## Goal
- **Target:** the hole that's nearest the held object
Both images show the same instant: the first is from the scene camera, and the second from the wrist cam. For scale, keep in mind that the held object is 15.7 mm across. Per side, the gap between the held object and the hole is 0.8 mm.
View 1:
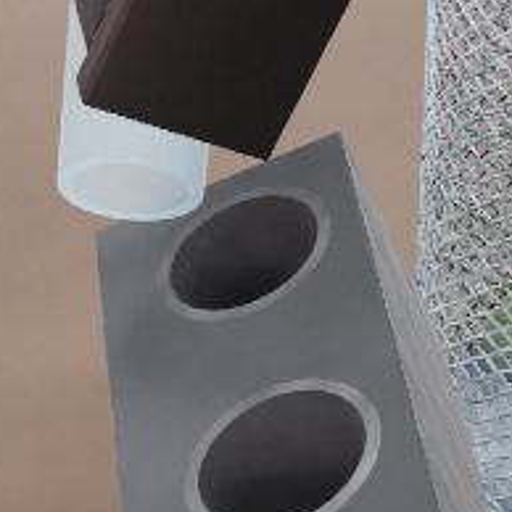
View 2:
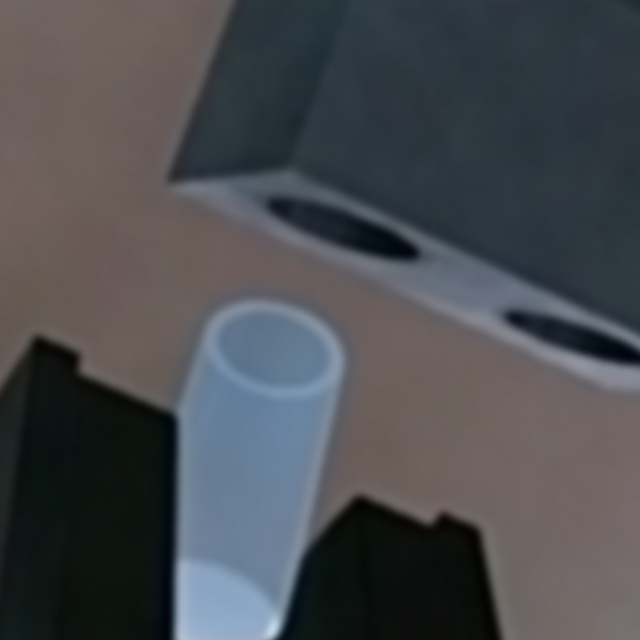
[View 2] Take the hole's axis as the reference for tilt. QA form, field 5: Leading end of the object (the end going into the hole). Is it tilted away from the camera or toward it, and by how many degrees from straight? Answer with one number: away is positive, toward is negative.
32°
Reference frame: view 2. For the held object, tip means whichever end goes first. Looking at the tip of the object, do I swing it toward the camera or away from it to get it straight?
Toward
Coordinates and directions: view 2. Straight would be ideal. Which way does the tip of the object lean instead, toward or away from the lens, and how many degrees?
Away from the lens, 32°
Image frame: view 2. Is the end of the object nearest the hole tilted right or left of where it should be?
left
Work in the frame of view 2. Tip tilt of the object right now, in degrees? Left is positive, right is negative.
+3°
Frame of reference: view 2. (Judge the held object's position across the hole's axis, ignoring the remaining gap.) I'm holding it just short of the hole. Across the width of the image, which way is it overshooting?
To the left.
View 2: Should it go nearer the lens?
Yes
